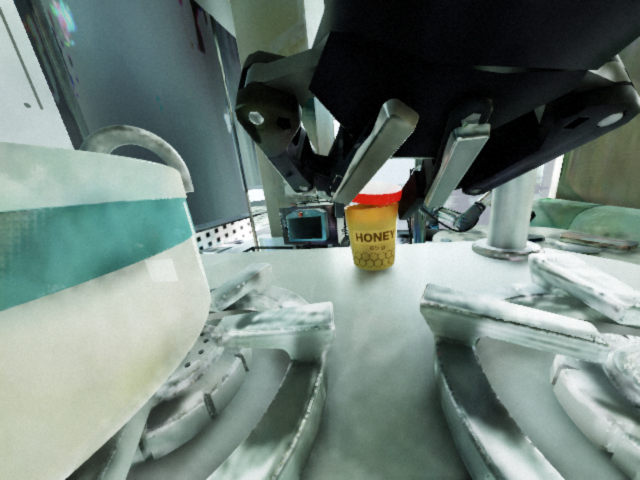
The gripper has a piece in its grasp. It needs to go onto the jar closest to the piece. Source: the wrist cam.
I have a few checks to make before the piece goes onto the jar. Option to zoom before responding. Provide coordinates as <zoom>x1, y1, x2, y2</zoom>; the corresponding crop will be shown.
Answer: <zoom>330, 140, 440, 250</zoom>
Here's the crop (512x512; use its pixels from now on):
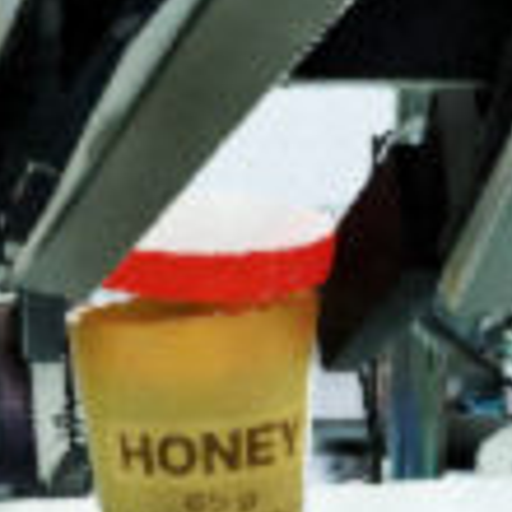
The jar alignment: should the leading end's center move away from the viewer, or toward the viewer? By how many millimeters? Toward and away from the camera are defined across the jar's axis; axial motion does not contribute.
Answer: Can't tell exactly from this view: probably between 21 mm toward and 9 mm away. I'd look again from closer, or from another side.
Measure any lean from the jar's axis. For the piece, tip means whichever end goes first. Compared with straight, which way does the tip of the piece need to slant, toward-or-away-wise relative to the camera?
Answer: Toward the camera
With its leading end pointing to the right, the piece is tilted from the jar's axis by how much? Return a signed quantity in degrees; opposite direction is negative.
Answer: -8.2
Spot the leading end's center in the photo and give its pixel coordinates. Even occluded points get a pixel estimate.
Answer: (185, 260)
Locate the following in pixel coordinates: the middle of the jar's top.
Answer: (187, 302)
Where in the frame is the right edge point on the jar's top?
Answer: (318, 290)
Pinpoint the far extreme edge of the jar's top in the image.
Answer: (186, 289)
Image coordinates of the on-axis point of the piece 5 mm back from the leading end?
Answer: (188, 232)
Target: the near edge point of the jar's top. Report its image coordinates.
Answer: (187, 319)
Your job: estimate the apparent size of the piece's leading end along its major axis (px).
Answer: 285 px
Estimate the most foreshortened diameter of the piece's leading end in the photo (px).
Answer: 75 px
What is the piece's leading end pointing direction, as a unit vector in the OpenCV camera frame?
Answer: [0.02, 0.89, 0.46]
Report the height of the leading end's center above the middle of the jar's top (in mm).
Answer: 8 mm
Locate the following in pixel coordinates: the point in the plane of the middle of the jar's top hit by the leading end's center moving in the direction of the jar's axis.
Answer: (187, 302)
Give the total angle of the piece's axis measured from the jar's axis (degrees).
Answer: 13.7°
